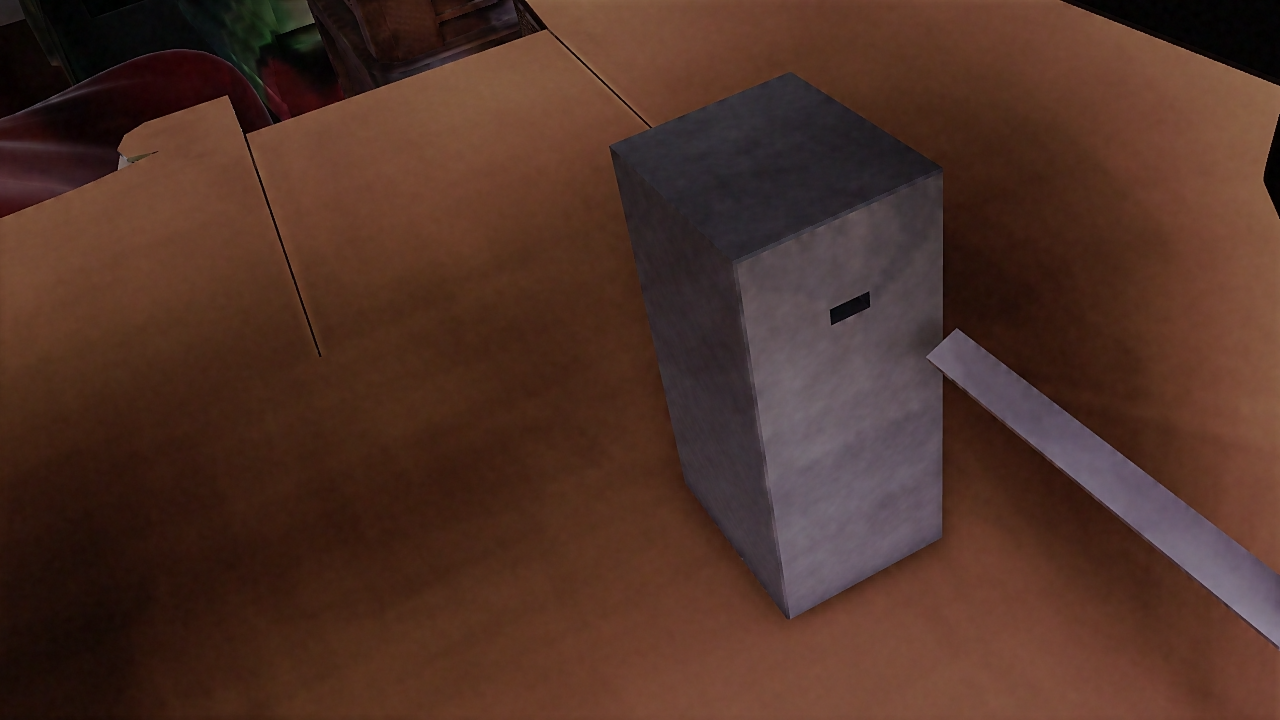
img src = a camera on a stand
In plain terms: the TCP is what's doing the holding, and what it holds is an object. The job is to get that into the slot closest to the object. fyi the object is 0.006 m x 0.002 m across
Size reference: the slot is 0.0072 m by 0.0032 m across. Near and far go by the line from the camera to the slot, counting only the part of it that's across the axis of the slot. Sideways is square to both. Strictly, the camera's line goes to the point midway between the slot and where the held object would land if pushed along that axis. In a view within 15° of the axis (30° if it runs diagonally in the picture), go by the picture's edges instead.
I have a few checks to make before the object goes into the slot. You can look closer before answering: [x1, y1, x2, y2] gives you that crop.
[830, 190, 1170, 530]
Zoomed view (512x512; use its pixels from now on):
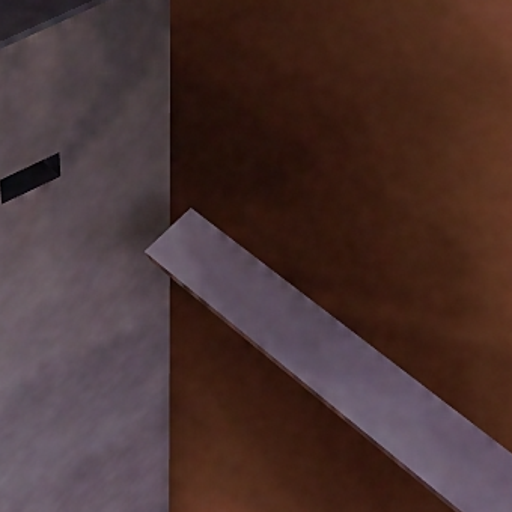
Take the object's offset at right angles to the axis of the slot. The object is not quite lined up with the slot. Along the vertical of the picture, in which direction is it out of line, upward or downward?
Upward
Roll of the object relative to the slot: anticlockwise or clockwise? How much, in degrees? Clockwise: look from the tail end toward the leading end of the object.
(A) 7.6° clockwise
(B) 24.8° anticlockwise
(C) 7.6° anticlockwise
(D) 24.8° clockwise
B
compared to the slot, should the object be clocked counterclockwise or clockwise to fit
clockwise
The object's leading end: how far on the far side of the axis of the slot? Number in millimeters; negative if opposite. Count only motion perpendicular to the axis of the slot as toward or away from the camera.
2.8
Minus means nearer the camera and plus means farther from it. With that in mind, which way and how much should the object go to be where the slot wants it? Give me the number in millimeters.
-2.8 mm
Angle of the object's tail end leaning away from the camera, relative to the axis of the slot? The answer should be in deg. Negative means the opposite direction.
1.6
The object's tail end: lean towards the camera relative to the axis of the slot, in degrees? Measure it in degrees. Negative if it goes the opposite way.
-1.6
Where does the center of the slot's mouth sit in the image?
(30, 178)
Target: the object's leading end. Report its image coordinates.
(171, 234)
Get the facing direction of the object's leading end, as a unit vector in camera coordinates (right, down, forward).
[-0.46, -0.53, 0.71]
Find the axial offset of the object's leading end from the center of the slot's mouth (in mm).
15.6 mm
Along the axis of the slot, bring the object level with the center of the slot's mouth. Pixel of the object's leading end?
(74, 155)
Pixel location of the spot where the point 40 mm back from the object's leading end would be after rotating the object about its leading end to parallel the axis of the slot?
(498, 503)
